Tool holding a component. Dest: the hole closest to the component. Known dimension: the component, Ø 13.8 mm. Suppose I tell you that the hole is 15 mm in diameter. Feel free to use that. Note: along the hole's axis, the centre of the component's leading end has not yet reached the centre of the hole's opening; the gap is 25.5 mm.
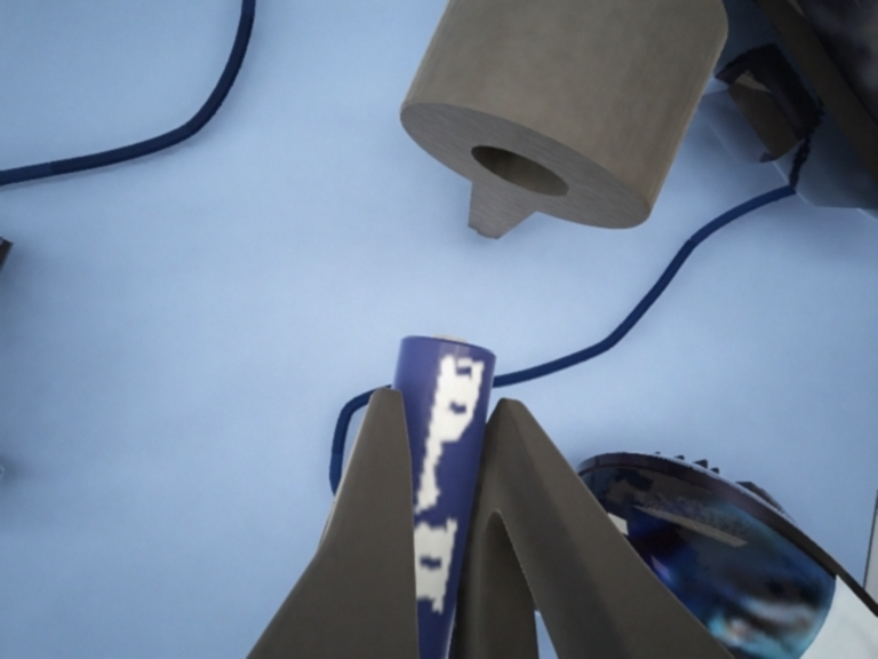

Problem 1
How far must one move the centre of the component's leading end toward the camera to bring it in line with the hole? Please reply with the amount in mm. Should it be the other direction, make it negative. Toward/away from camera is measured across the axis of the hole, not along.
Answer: 1.0

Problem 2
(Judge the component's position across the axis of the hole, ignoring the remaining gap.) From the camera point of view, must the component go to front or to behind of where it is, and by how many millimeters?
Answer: To front, 1.0 mm

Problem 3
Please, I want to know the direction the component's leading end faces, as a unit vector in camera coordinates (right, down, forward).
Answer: [0.17, -0.98, 0.13]

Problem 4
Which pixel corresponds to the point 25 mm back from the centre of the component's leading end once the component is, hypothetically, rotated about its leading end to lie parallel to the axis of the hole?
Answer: x=378, y=500

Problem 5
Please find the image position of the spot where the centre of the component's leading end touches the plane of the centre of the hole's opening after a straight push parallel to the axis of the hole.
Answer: x=522, y=174

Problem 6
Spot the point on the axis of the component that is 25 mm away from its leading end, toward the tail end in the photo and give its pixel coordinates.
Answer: x=419, y=515

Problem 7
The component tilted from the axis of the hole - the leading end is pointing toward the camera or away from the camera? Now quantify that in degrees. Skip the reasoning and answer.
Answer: away, 6°

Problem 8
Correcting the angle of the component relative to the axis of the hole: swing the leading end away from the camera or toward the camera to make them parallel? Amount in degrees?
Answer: toward, 6°

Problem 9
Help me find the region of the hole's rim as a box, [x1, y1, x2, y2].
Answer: [471, 145, 569, 196]

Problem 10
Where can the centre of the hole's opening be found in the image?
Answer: x=519, y=171

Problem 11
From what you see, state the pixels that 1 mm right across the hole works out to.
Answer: 7.1

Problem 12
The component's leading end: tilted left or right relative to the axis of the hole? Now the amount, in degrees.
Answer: left, 14°

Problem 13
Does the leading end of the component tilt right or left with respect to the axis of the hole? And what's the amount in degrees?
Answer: left, 14°

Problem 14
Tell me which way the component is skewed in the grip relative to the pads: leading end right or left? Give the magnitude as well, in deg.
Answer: left, 1°

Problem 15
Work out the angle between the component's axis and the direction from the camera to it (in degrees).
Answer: 83°

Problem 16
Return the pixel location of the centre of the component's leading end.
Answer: x=449, y=338

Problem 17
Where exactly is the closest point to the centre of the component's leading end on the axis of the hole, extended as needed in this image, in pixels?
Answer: x=447, y=336

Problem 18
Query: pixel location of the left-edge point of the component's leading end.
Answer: x=401, y=329
